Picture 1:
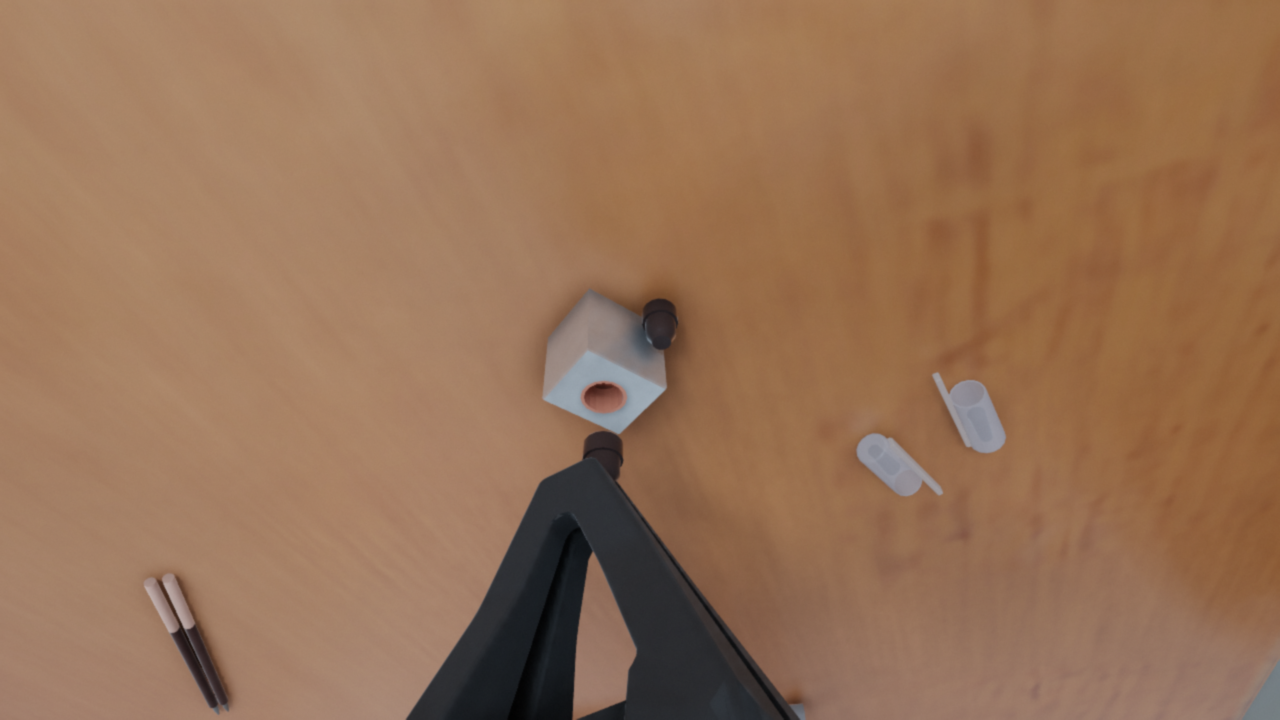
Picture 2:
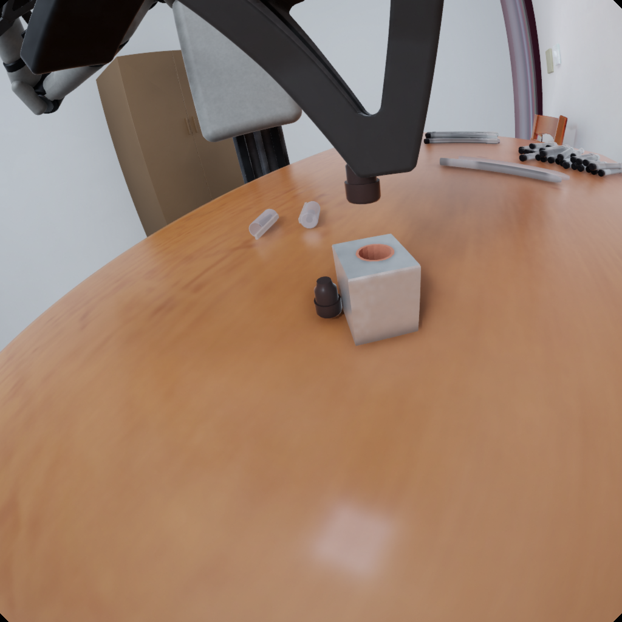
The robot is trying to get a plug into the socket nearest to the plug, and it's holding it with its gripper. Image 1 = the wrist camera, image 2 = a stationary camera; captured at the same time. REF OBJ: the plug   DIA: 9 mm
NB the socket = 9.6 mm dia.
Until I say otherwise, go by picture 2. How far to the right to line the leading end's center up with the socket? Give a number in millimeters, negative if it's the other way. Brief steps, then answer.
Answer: Leading end at x=364, y=200, socket at x=375, y=252
Gap along the axis ≈ 16.5 mm
Pushed straight in, it lands at x=369, y=255
Its miss has a component of 5.7 px to the left
Scale that way ≈ 3.42 px/mm
Offset = 5.7 / 3.42 = 1.7 mm
Answer: 1.7

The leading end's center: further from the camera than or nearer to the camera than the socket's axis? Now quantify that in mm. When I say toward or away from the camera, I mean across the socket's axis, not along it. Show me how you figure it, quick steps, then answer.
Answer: Picture 2: leading end at x=364, y=200, socket at x=375, y=252
Picture 1: leading end at x=603, y=441, socket at x=603, y=397
Let g be the gap along the axis, d the offset away from picture 2's camera, and s the offset to the right in picture 2
s ≈ -1.7 mm
In picture 2 it looks 13.8 mm out along the axis: 0.89 g + 0.45 d = 13.8
In picture 1 it looks -0.1 mm across the axis (right is positive): 0.66 d - 0.75 s = -0.1
Solving: g = 16.6 mm, d = -2.1 mm
Answer: 2.1 mm nearer
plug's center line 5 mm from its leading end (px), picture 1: x=602, y=458
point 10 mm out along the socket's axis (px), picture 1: x=603, y=427
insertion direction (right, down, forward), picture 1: [-0.03, -0.68, 0.74]
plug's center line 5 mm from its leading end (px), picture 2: x=362, y=182
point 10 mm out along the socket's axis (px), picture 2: x=372, y=220
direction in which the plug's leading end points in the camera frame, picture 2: [0.16, 0.79, 0.59]
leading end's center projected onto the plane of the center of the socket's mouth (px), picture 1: x=603, y=390

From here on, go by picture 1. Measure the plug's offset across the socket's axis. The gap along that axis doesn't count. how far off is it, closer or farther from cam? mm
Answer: closer, 2.6 mm

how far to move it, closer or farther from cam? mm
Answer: farther, 2.6 mm
